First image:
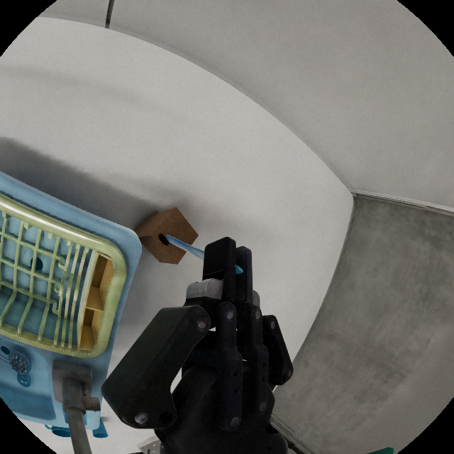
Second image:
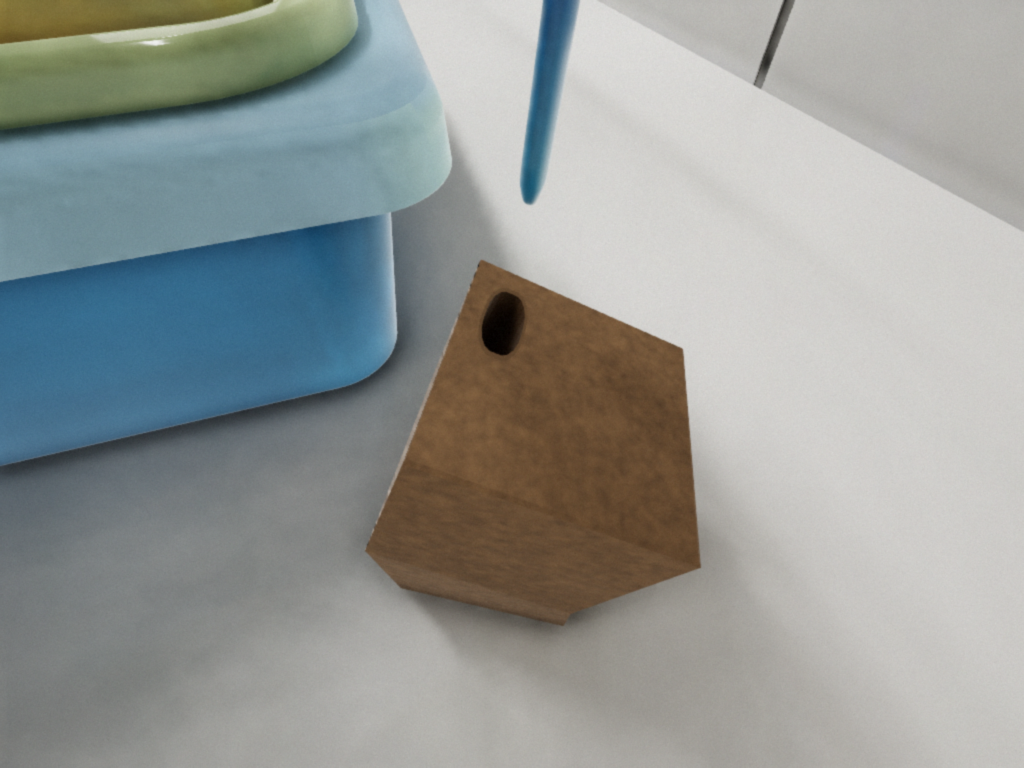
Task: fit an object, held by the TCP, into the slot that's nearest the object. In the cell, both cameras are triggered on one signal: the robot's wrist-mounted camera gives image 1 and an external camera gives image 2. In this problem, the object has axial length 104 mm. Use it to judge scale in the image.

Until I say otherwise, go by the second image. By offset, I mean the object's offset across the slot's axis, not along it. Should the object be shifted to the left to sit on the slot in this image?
No
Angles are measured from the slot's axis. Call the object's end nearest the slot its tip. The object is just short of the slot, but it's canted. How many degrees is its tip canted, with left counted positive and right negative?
-13.4°
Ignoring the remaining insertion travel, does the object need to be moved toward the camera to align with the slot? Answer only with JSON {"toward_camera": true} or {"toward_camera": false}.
{"toward_camera": true}
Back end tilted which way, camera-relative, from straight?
Toward the camera.
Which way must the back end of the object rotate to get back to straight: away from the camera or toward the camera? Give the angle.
Away from the camera, 7.6°
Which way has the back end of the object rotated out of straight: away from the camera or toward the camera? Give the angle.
Toward the camera, 7.6°
